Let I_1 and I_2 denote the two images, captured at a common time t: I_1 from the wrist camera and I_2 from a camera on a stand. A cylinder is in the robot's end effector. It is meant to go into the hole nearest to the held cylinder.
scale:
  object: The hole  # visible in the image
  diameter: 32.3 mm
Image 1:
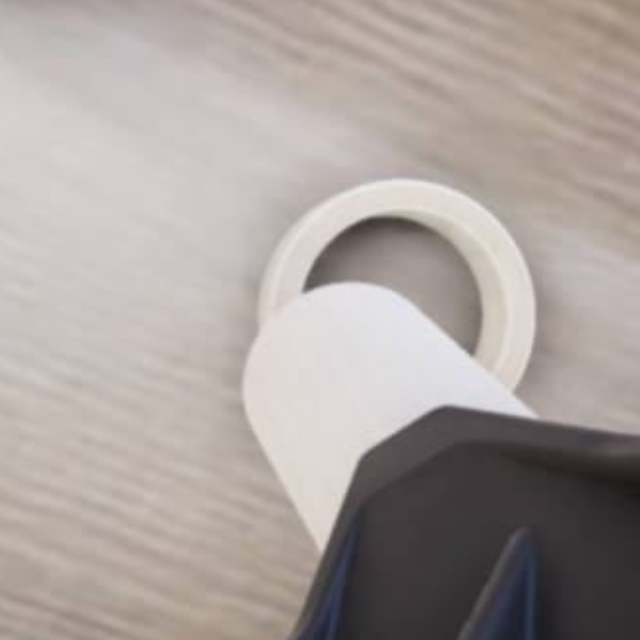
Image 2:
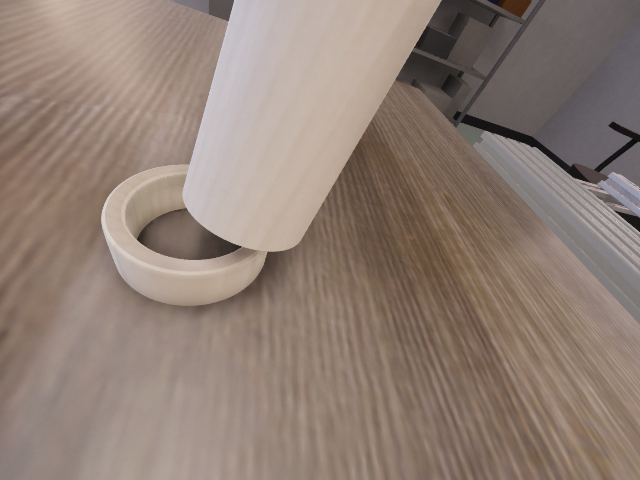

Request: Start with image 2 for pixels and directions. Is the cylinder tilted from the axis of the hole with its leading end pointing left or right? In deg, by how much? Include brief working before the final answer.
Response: Leading end at (248, 209)
30 mm back along its center line: (301, 87)
If it were straight, that would be at (270, 82)
The difference has a component of 36.5 px right
At about 5.55 px/mm, that's 36.5 / 5.55 = 6.6 mm
Its back end leans asin(6.6 / 30) = 13° that way, so its leading end points left
Answer: left, 13°
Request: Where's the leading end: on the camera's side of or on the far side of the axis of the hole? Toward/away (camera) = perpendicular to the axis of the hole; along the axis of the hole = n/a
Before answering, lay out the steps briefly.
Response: Image 2: leading end at (248, 209), hole at (197, 209)
Image 1: leading end at (345, 382), hole at (406, 316)
Let g be the gap along the axis, d the offset away from image 2's camera, and s the offset to the right in image 2
s ≈ 12.4 mm
In image 2 it looks 0.4 mm out along the axis: 0.73 g + 0.68 d - 0.07 s = 0.4
In image 1 it looks -8.1 mm out along the axis: 0.22 g + 0.95 d - 0.24 s = -8.1
Solving: g = 8.6 mm, d = -7.4 mm
Answer: camera's side
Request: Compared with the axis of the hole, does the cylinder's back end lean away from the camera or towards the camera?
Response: away
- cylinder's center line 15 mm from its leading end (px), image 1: (373, 418)
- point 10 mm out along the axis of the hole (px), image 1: (421, 318)
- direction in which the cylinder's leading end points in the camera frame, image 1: [-0.33, -0.35, 0.88]
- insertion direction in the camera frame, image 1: [-0.25, -0.09, 0.96]
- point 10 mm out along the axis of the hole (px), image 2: (197, 180)
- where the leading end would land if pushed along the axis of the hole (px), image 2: (244, 233)
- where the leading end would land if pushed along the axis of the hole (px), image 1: (335, 378)
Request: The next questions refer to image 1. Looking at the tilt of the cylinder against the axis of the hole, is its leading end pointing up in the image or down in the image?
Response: up
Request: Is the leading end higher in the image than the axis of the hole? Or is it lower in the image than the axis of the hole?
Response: lower
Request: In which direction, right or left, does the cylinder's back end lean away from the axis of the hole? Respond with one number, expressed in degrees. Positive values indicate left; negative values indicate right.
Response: -5
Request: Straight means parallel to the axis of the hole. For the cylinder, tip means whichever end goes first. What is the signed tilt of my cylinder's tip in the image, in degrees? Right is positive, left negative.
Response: -5°
